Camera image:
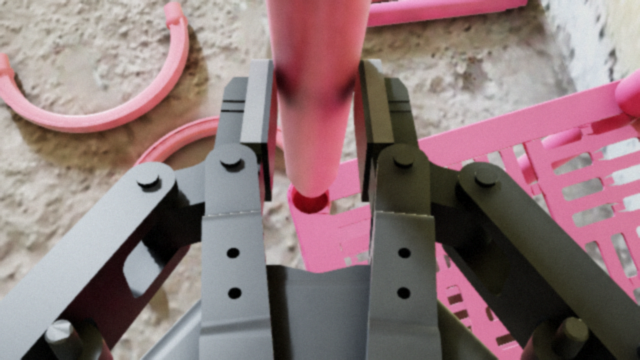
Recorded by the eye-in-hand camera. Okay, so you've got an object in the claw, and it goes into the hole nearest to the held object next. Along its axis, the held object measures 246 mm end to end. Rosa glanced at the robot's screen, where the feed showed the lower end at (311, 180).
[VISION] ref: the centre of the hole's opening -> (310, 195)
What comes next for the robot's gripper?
Swing the object's rear end 2 degrees down in the image, pivoting on its lower end. Move the object 1.5 mm down in the image. Then slide it straight in.
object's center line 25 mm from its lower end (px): (312, 167)
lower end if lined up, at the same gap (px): (309, 183)
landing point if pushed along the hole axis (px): (311, 192)
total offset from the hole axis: 1.8 mm
